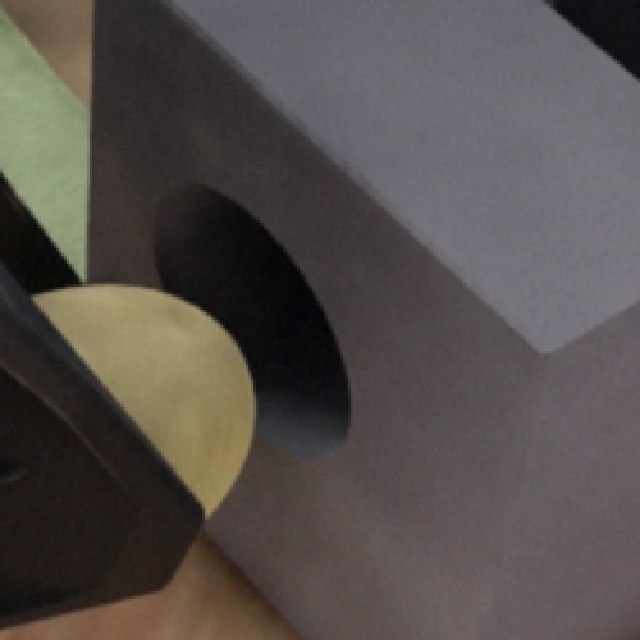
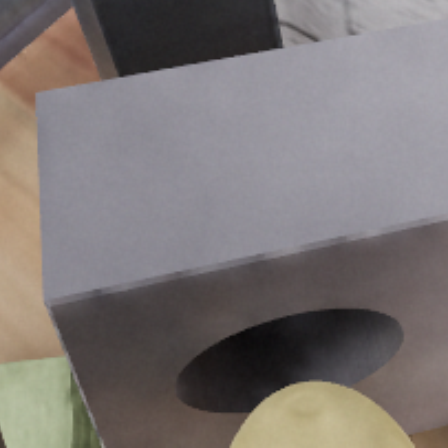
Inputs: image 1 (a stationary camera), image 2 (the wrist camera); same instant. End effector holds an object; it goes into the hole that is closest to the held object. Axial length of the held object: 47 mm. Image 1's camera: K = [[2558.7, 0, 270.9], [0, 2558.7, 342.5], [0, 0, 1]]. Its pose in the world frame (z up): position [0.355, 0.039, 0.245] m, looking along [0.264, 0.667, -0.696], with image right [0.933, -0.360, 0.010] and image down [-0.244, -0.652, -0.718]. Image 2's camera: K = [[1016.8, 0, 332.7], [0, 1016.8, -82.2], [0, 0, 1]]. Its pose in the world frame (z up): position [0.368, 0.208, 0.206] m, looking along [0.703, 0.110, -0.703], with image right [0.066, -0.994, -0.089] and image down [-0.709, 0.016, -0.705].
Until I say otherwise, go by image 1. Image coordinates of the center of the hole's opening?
x=248, y=322
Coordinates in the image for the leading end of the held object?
x=230, y=356
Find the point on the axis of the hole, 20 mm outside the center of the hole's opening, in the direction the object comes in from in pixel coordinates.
x=103, y=401
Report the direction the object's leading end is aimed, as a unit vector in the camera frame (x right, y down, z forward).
[0.77, -0.40, 0.49]
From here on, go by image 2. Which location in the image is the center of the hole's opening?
x=291, y=364
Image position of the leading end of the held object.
x=297, y=390
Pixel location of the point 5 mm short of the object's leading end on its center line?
x=304, y=422
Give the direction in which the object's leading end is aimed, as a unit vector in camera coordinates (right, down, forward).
[-0.24, -0.63, 0.74]
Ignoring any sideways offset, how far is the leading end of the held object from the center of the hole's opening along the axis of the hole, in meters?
0.002 m
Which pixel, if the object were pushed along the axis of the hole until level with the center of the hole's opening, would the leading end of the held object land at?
x=293, y=374
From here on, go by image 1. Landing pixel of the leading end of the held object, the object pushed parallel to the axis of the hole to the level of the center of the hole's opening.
x=247, y=347
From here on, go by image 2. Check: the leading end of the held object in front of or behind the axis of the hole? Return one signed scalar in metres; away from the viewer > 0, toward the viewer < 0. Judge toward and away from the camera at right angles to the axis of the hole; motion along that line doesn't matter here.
+0.004
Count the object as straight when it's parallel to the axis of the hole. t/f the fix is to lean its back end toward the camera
false
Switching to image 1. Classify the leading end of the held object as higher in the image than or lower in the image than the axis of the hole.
lower
